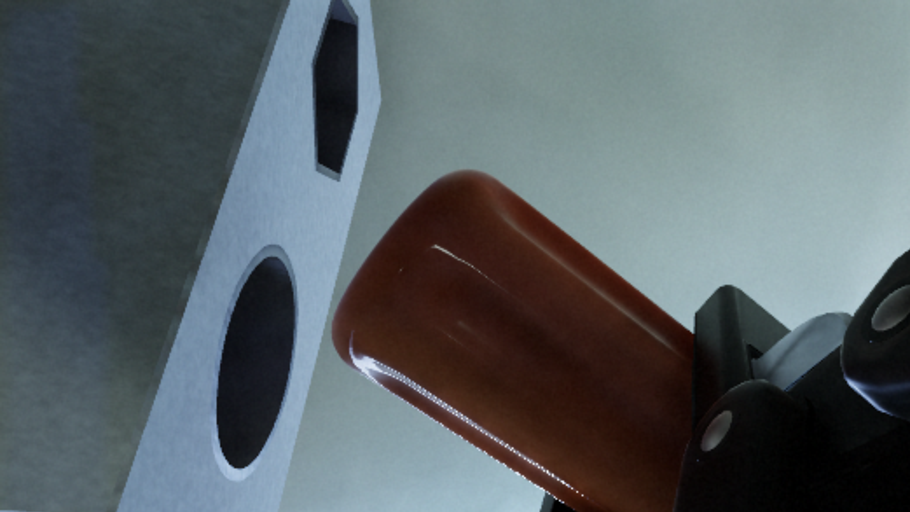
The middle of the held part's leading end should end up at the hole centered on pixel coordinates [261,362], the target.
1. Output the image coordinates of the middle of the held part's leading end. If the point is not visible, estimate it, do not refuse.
(392, 248)
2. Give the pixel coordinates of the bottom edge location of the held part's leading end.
(324, 335)
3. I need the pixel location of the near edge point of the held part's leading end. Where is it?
(378, 234)
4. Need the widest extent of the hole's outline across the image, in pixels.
216
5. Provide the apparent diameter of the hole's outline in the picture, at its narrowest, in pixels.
69
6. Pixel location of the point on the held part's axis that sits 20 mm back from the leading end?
(522, 340)
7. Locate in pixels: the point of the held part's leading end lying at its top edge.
(458, 164)
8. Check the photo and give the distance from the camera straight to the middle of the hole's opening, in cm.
11.6 cm
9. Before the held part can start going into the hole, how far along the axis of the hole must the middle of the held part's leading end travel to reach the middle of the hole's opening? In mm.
19 mm
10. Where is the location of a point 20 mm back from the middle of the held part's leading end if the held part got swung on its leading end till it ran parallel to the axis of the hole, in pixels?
(549, 277)
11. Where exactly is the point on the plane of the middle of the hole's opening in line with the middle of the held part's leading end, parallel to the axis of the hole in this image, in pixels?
(227, 217)
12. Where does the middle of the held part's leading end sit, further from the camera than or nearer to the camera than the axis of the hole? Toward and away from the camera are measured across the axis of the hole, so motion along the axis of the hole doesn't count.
nearer
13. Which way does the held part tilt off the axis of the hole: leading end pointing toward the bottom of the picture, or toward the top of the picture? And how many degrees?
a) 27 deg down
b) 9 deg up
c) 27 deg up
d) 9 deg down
c
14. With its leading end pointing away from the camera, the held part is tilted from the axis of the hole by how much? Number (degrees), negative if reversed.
-2
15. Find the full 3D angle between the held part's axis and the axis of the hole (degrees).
27
